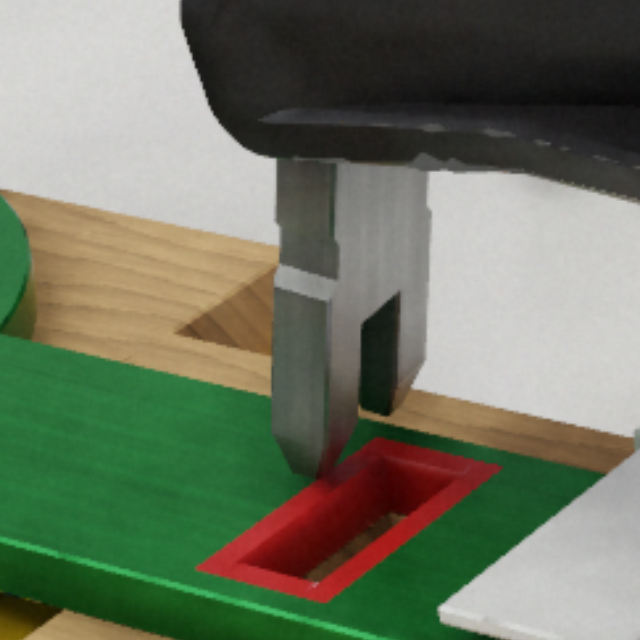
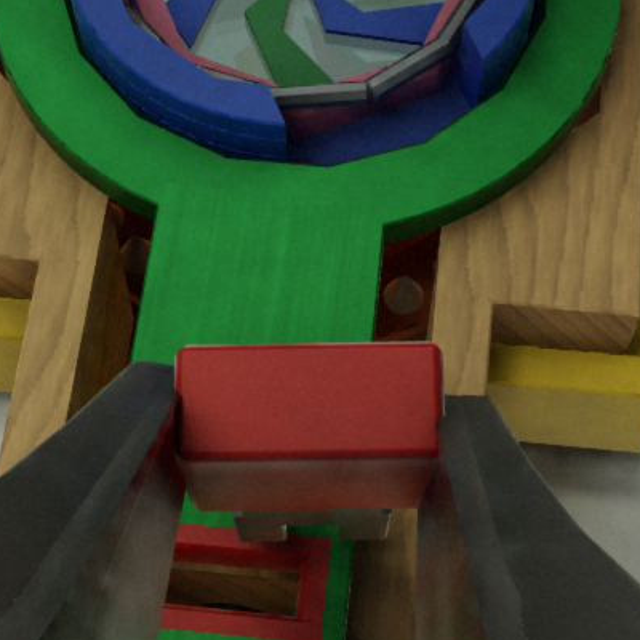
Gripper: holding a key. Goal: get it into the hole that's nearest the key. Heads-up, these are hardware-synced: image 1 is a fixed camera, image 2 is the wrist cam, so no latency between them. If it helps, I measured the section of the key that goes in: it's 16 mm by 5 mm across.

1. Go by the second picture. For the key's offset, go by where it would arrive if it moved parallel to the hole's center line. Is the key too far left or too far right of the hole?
right
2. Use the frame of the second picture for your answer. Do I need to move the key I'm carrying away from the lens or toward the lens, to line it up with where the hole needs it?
I need to move it toward the lens.
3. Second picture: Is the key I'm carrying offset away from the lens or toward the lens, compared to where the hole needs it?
It's offset away from the lens.
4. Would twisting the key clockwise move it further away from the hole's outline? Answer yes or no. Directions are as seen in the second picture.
No
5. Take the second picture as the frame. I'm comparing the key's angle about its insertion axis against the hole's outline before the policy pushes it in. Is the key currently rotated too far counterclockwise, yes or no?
Yes.
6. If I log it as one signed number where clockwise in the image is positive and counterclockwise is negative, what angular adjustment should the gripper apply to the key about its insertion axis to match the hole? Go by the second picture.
6.7°
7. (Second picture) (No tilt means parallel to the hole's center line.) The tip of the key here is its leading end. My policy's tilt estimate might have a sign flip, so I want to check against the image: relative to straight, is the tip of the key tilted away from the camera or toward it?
The tip is tilted away from the camera.
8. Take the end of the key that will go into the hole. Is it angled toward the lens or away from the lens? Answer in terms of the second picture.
Away from the lens
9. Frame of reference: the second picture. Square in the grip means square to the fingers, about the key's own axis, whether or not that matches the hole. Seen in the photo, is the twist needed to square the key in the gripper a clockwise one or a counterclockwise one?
It's a clockwise twist.
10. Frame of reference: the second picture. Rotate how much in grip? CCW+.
-7.1°
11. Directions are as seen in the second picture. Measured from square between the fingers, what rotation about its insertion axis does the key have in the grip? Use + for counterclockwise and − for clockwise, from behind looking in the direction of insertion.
7.1°
